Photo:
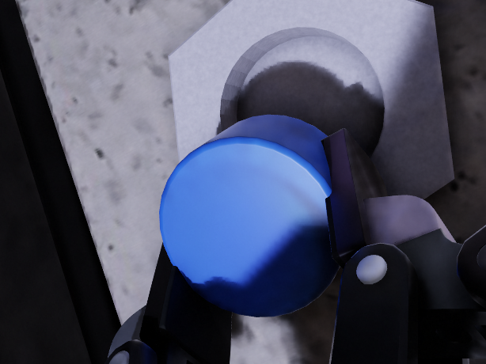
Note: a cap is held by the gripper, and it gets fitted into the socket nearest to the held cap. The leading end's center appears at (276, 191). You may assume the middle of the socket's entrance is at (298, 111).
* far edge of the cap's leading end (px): (202, 196)
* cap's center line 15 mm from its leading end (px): (261, 213)
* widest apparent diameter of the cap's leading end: 160 px
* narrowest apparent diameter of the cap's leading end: 145 px
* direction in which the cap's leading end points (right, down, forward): [0.25, -0.23, 0.94]
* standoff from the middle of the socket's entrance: 7.5 mm
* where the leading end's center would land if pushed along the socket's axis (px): (284, 189)
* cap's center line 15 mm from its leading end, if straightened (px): (257, 197)
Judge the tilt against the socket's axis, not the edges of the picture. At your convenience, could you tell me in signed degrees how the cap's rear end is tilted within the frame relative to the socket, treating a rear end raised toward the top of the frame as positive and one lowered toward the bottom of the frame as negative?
-14°
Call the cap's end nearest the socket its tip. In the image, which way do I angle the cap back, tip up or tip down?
Tip down
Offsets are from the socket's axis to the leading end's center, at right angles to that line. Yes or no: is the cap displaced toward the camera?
No
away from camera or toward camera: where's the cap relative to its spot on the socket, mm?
away from camera, 5.5 mm
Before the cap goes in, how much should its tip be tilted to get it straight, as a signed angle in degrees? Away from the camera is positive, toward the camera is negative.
-2°
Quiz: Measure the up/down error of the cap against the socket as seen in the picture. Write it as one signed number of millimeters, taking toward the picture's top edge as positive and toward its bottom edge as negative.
-21.1 mm
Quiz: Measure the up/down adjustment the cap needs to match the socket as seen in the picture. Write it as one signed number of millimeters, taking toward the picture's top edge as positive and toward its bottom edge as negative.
+21.1 mm
